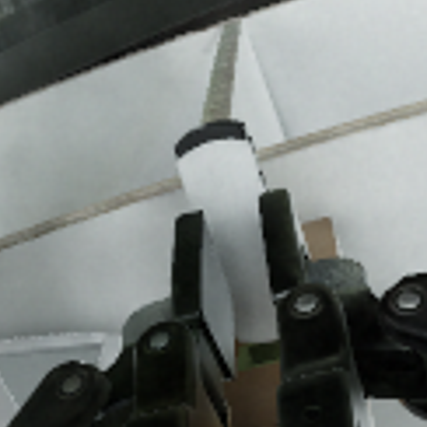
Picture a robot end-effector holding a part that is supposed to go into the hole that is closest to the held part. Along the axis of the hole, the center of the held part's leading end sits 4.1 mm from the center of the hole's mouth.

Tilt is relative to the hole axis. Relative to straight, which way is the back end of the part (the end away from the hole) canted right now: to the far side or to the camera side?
Far side
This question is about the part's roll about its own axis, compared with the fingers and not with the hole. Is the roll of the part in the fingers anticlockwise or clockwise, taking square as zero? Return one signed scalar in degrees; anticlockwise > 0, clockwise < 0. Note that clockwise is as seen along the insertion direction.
0
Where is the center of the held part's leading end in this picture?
[276, 339]
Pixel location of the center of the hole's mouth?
[281, 348]
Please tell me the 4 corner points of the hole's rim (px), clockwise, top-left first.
[247, 346], [315, 329], [317, 349], [246, 367]
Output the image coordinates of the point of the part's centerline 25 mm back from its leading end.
[247, 247]
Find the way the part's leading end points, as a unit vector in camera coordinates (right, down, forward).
[0.30, 0.87, 0.40]
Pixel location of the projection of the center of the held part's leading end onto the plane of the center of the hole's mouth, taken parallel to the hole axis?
[281, 352]
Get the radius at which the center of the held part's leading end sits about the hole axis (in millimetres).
2
